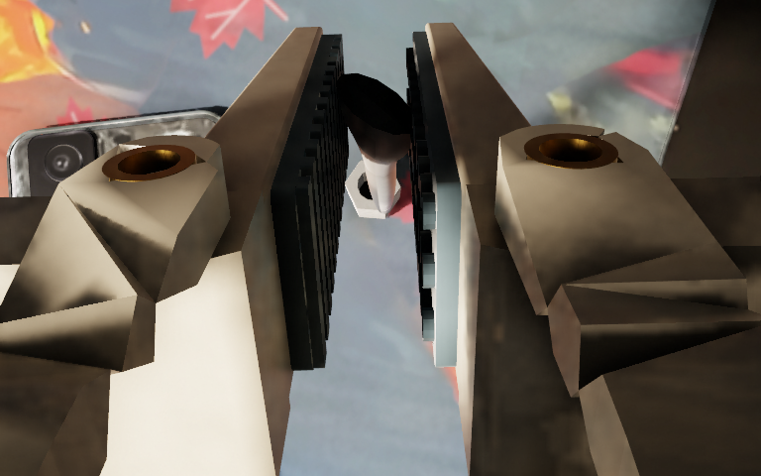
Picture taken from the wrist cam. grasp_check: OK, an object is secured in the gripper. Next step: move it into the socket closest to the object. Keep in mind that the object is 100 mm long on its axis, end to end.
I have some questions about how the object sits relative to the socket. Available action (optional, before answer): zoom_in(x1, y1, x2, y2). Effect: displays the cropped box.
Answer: zoom_in(310, 130, 470, 290)
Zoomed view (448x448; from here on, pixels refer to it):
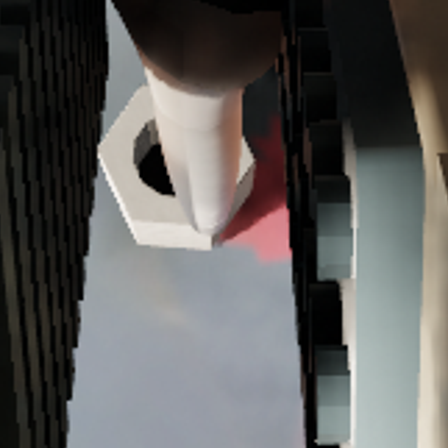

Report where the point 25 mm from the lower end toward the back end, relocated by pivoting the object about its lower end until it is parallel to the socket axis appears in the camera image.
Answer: [206, 177]

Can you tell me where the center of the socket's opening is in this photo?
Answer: [175, 154]

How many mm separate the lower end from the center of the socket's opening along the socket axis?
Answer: Hard to tell when looking along the axis: probably 9 to 31 mm. A look from the side would help.

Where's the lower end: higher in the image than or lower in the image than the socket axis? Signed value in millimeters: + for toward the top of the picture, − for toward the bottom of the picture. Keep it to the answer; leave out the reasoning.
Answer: -9

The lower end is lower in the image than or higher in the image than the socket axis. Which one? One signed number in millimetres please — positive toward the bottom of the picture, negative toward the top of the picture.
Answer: 9

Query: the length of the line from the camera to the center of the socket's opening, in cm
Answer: 20.6 cm

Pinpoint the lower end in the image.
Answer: [207, 217]

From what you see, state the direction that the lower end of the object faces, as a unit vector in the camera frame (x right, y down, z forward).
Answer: [0.02, 0.09, 1.00]

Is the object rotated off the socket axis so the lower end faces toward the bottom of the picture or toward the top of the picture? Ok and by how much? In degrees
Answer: 0.2 deg up

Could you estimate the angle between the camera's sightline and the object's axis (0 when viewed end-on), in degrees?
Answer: 7.6

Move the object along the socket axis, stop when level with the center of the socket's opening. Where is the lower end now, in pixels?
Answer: [207, 240]

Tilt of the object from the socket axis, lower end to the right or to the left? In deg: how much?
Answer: 0.4 deg right

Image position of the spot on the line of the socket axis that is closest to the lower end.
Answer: [172, 123]
